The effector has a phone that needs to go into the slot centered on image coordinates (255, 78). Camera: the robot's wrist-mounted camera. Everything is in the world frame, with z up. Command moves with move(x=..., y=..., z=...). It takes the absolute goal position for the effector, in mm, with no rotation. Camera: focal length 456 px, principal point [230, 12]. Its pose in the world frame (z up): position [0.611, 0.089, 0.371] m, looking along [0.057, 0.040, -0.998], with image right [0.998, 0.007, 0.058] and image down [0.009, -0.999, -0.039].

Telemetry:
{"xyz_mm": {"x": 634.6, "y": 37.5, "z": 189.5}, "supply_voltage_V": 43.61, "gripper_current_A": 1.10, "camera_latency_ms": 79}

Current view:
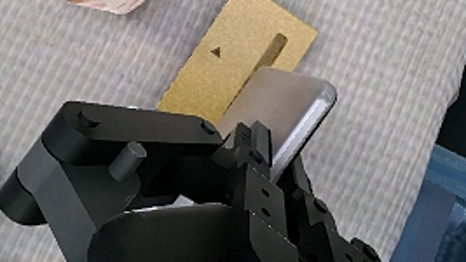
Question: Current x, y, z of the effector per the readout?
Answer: {"x": 634.6, "y": 37.5, "z": 189.5}
